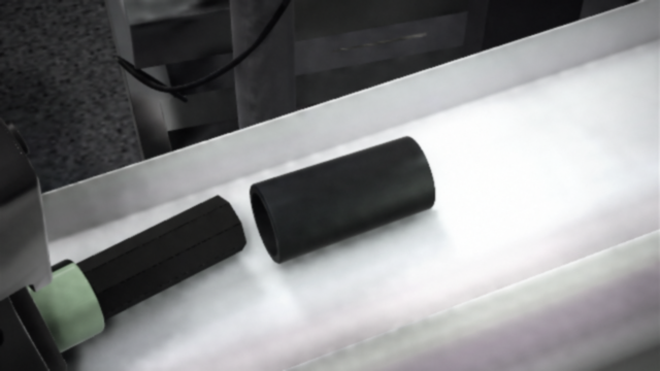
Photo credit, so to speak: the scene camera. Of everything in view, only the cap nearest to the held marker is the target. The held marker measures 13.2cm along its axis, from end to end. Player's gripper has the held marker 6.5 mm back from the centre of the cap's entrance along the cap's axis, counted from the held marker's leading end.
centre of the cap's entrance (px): (264, 224)
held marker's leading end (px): (230, 222)
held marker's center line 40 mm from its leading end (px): (71, 301)
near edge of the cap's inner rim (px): (271, 222)
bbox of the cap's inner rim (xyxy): [251, 192, 277, 256]
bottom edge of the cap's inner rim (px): (275, 256)
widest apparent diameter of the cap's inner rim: 67 px
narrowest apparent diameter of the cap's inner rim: 14 px
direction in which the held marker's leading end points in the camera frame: [0.82, -0.41, 0.40]
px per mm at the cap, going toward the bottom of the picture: 4.5
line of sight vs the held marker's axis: 71 deg
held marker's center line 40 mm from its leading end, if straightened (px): (58, 280)

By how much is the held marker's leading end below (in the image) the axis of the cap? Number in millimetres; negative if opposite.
-2.9

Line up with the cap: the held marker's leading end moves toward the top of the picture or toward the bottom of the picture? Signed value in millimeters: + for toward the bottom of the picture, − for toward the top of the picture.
2.9

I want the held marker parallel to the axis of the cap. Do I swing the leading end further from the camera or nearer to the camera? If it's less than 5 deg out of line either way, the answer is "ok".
nearer

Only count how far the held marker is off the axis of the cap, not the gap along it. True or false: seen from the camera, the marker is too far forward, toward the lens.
False

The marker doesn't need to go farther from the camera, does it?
No, it doesn't.
